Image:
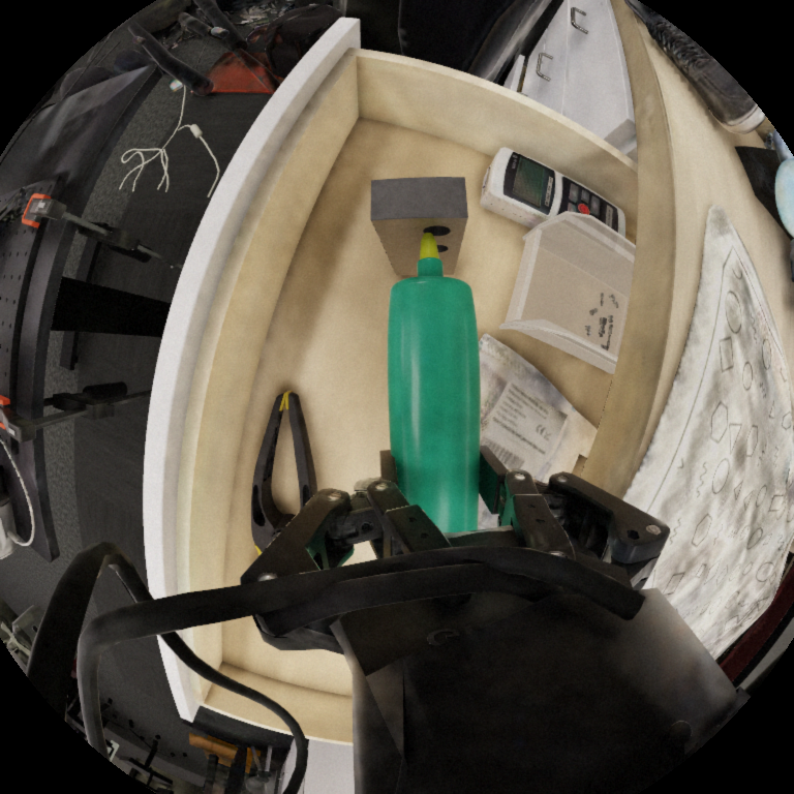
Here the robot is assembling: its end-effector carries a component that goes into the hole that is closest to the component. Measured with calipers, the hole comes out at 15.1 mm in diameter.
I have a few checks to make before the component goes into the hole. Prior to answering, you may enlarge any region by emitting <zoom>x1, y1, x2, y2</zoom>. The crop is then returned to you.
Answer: <zoom>350, 190, 490, 330</zoom>
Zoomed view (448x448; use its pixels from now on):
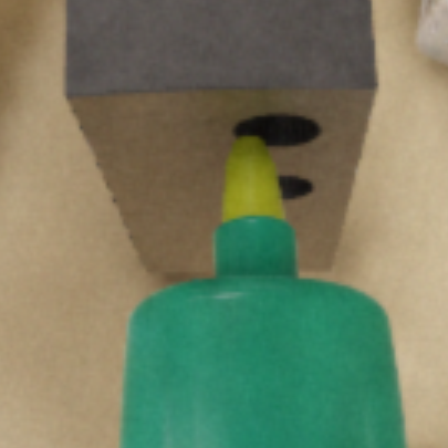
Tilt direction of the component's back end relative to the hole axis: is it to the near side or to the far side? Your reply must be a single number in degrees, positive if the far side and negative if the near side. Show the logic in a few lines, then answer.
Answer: If it were straight, the component would be seen about 68° from end-on
It's seen about 62° from end-on
Its back end leans 68 - 62 = 6° to the near side, so its leading end points to the far side
So: -6
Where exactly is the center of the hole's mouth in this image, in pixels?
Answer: [277, 131]
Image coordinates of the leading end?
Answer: [248, 141]
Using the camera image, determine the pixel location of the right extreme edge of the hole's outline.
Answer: [321, 131]
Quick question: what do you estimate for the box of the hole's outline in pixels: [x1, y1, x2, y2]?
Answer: [233, 114, 321, 147]
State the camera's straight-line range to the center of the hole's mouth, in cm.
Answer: 18.3 cm
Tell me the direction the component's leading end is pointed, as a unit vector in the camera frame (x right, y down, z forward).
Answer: [-0.03, -1.00, -0.02]
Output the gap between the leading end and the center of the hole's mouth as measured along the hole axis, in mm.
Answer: 2.8
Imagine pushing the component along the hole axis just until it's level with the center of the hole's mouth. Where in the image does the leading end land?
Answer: [248, 127]
